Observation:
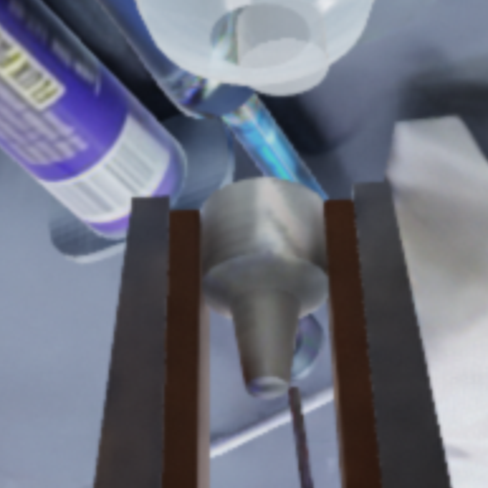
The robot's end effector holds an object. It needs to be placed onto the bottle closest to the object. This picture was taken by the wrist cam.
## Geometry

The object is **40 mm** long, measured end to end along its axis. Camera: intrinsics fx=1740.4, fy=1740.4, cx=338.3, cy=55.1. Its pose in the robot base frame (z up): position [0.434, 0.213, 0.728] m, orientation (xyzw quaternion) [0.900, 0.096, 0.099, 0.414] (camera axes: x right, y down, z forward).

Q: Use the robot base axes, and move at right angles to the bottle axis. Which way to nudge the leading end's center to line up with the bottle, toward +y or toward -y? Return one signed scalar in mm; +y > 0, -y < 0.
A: 2.5
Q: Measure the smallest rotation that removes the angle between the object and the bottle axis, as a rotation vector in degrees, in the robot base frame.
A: [0, 3, 0]
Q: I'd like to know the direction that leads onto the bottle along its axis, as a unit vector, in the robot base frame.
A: [0.00, 0.00, -1.00]
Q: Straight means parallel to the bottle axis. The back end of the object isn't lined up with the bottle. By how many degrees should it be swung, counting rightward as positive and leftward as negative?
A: +3°
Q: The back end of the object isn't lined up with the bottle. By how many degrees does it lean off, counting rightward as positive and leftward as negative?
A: -3°
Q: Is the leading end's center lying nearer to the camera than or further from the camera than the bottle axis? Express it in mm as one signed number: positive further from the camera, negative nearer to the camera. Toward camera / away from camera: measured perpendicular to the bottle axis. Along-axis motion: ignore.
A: 1.6
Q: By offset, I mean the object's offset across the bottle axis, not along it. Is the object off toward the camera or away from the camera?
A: away from the camera
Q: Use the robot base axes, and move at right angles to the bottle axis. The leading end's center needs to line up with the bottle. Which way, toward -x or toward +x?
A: +x
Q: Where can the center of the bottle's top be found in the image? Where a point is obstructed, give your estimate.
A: (284, 67)
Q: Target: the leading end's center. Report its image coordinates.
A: (264, 215)
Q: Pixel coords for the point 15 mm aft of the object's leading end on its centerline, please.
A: (266, 343)
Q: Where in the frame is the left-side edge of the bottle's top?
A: (239, 72)
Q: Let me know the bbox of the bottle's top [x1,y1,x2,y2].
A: [239, 38, 329, 96]
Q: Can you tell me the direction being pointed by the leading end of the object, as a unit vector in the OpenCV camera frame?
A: [-0.04, -0.76, 0.64]
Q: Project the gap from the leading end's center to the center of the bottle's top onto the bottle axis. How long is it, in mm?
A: 17.7 mm
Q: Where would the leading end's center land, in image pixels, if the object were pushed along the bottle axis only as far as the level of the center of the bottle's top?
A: (252, 80)
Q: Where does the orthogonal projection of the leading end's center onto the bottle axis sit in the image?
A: (298, 202)
